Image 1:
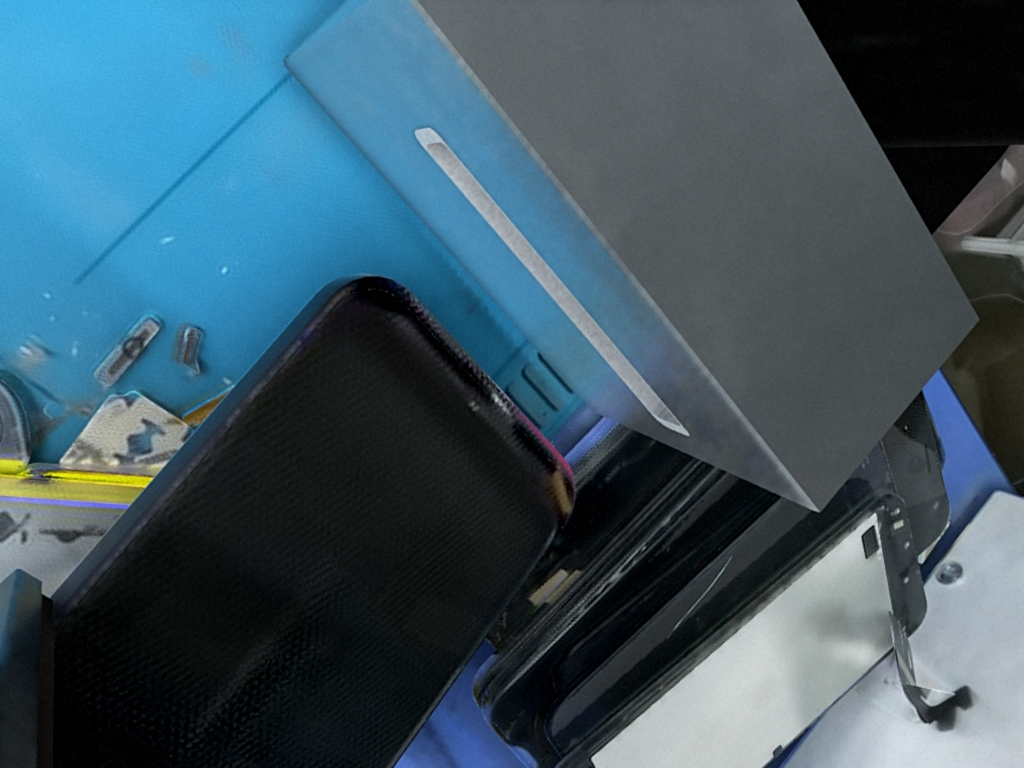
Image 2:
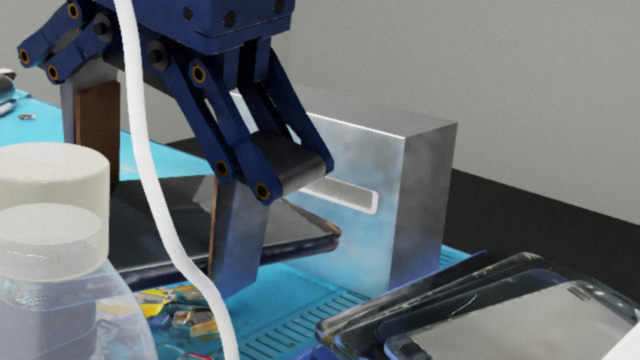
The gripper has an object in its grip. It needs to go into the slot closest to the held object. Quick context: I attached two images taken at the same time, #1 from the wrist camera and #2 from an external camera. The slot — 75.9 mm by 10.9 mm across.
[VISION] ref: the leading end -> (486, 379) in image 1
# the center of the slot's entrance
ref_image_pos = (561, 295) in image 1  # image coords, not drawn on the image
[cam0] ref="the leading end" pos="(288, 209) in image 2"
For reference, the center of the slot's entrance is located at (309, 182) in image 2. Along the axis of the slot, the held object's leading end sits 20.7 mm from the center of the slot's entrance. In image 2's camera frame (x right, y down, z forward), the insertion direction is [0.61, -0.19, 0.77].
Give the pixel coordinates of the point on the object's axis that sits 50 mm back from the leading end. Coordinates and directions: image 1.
(324, 586)
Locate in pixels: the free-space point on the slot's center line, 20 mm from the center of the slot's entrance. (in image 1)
(491, 370)
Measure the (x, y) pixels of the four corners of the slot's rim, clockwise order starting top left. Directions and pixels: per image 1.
(422, 144), (443, 141), (683, 427), (653, 415)
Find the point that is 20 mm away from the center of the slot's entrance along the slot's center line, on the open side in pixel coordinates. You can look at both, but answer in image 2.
(284, 191)
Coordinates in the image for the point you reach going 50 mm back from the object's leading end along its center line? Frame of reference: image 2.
(220, 218)
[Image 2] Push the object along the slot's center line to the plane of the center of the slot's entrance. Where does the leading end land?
(315, 200)
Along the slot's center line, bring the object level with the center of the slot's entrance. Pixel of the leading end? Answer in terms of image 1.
(554, 305)
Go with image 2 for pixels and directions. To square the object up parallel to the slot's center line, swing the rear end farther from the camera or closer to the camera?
farther
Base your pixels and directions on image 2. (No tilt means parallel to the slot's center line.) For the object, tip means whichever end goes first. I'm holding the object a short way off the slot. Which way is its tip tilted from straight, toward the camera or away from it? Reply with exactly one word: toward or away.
away
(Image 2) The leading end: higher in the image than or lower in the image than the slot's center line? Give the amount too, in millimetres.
lower, 9.3 mm
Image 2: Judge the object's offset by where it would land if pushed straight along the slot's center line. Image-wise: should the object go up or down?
Up
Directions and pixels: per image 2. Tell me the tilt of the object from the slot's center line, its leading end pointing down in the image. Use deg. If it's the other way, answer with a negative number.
7.1
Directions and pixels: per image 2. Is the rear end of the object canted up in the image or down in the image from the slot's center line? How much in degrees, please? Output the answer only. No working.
up, 7.1°
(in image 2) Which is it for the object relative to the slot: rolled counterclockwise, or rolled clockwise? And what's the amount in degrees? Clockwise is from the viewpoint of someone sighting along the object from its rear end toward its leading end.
clockwise, 8.2°
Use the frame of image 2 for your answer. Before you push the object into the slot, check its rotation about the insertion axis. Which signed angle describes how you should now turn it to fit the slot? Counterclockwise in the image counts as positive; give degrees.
+8.2°
